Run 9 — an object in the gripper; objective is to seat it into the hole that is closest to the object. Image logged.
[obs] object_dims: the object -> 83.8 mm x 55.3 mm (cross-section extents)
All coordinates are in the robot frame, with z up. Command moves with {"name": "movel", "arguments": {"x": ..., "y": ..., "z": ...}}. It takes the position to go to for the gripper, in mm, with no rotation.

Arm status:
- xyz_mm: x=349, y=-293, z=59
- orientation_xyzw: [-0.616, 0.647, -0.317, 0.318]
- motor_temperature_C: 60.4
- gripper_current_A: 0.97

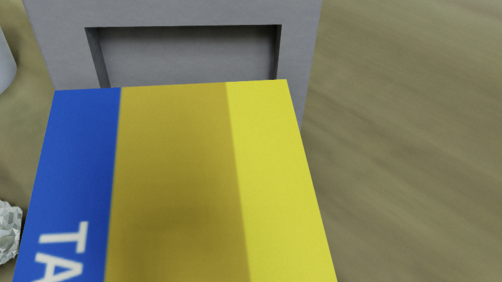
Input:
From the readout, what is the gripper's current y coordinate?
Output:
-293 mm
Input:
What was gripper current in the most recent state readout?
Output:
0.97 A
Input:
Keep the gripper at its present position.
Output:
{"name": "movel", "arguments": {"x": 349, "y": -293, "z": 59}}
